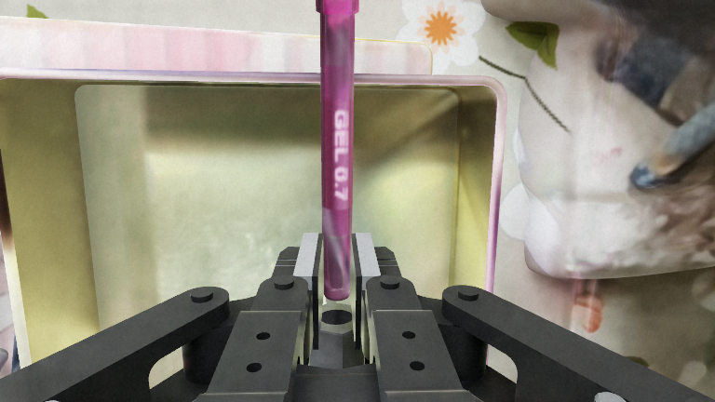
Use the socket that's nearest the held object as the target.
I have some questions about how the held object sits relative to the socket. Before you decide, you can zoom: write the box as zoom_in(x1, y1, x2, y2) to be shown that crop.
zoom_in(270, 180, 430, 340)
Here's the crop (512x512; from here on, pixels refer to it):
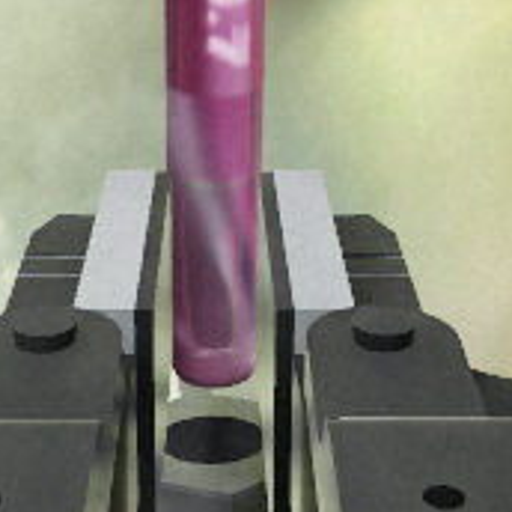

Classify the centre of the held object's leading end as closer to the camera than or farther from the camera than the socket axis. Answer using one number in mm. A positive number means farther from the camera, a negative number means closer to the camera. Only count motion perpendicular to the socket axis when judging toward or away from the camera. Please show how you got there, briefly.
Leading end at x=214, y=373, socket at x=212, y=439
Gap along the axis ≈ 6.9 mm
Pushed straight in, it lands at x=214, y=431
Its miss has a component of 7.6 px farther from the camera
Scale that way ≈ 4.07 px/mm
Offset = 7.6 / 4.07 = 1.9 mm
Answer: +1.9

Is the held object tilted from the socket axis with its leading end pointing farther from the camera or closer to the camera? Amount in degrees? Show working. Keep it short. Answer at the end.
If it were straight, the held object would be seen about 67° from end-on
It's seen about 60° from end-on
Its back end leans 67 - 60 = 7° closer to the camera, so its leading end points farther from the camera
Answer: 7° farther
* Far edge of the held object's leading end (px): x=214, y=351
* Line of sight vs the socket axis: 64°
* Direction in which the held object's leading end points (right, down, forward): [-0.02, 0.95, 0.32]
